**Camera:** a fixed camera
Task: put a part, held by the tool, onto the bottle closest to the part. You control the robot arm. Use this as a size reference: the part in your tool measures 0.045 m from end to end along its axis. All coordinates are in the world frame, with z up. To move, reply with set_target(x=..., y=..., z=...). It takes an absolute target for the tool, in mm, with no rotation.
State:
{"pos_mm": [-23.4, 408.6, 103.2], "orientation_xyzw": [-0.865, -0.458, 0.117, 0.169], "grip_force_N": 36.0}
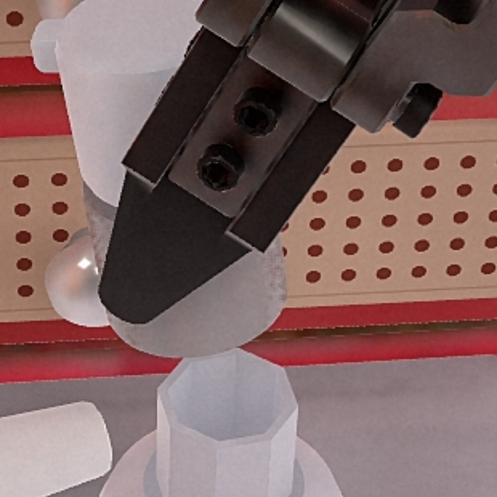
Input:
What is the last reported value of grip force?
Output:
36.0 N
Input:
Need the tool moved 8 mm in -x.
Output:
set_target(x=-31.4, y=408.6, z=103.2)
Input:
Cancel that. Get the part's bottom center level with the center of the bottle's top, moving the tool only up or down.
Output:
set_target(x=-23.4, y=408.6, z=82.9)
